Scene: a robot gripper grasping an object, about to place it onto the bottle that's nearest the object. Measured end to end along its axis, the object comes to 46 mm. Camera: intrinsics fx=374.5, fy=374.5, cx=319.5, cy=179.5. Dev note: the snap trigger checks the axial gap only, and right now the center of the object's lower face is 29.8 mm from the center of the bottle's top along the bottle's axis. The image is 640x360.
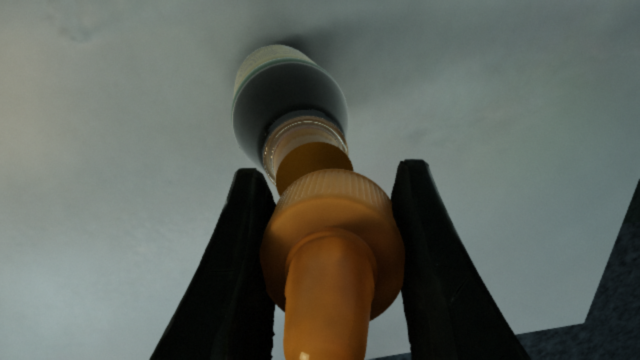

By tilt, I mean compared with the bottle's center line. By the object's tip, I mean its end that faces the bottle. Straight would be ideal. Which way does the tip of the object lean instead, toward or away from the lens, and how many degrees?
Away from the lens, 14°
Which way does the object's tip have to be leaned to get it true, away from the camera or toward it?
Toward
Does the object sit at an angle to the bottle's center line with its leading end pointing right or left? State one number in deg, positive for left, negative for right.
-10
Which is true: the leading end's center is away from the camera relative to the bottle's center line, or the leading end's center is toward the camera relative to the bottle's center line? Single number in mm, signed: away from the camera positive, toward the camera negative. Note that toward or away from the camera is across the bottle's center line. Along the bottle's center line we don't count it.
0
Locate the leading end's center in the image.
(334, 228)
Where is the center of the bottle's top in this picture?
(315, 179)
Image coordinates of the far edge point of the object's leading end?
(353, 282)
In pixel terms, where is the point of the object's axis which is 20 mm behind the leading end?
(331, 269)
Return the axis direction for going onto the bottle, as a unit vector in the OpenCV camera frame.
[-0.18, -0.41, 0.89]
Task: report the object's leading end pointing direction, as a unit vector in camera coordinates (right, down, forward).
[0.07, -0.27, 0.96]
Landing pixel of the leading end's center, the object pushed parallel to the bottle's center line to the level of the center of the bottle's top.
(314, 179)
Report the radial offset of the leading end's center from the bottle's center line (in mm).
0
